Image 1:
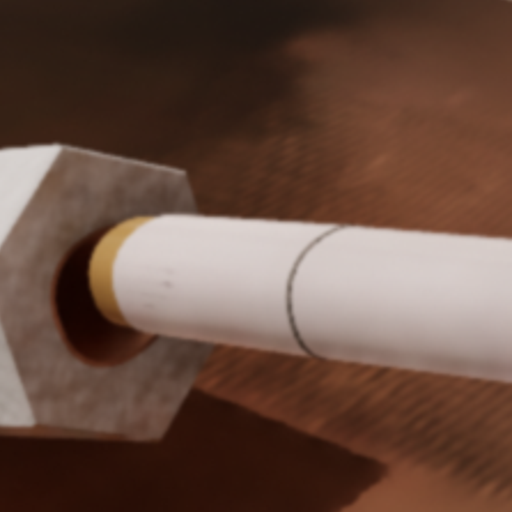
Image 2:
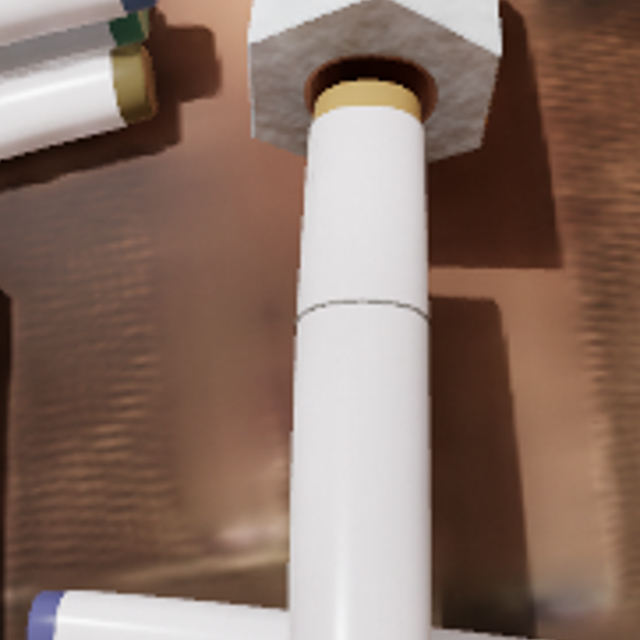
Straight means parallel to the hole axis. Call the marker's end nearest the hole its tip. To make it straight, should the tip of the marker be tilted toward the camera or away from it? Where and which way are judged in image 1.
The tip should be tilted 3° away from the camera.
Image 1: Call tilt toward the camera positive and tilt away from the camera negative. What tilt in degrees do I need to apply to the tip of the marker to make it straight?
-3°
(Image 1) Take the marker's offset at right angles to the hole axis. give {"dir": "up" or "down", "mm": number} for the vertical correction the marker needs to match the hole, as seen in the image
{"dir": "down", "mm": 3.1}
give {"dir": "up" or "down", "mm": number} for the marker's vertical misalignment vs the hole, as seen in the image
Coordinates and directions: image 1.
{"dir": "up", "mm": 3.1}
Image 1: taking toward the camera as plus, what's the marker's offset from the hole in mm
+1.7 mm
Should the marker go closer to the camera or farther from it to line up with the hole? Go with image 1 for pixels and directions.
Farther
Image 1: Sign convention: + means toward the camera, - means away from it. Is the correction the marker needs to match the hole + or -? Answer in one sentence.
The correction is -.
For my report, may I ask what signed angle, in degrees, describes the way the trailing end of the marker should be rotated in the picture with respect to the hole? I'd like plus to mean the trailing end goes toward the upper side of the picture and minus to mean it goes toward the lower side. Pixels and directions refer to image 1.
+5°
